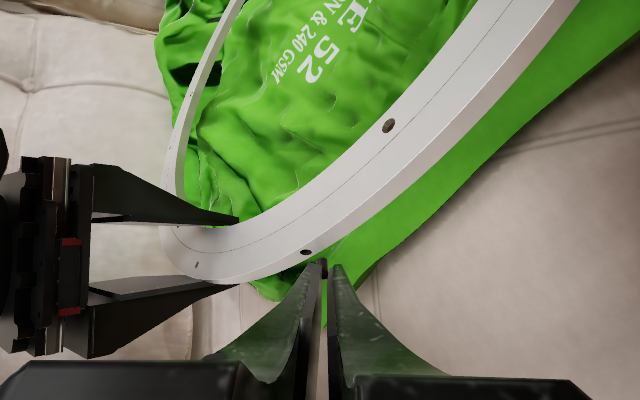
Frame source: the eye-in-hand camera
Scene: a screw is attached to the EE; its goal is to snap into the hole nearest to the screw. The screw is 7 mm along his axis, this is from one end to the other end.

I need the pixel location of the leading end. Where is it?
[322, 260]
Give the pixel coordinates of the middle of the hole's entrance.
[305, 252]
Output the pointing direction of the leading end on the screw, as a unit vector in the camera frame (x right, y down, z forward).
[-0.02, -0.75, 0.67]
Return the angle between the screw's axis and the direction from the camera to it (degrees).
57
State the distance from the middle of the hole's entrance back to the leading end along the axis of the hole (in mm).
1.8
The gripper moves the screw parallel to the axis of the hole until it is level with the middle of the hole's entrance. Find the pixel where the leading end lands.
[321, 256]
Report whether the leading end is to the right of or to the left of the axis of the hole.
Right
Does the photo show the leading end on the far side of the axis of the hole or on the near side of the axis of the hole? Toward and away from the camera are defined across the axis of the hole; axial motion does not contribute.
Far side
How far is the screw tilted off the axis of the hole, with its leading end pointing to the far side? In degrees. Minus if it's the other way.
+6
